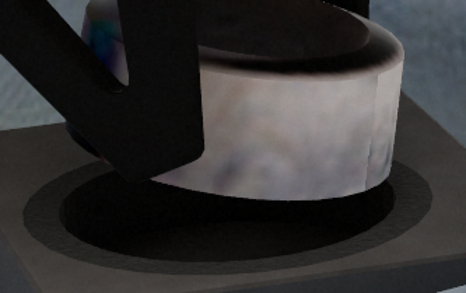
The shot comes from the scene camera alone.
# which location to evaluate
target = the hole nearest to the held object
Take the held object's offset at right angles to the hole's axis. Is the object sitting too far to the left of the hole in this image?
No

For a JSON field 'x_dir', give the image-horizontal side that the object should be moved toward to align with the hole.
left

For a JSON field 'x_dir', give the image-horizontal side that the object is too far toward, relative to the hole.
right

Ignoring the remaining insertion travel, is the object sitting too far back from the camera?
Yes.

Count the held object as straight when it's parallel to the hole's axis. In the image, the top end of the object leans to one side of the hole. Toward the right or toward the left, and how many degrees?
Toward the right, 11°

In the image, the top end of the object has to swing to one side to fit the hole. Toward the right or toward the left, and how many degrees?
Toward the left, 11°

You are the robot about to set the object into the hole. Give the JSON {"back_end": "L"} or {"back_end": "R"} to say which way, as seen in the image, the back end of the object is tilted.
{"back_end": "R"}
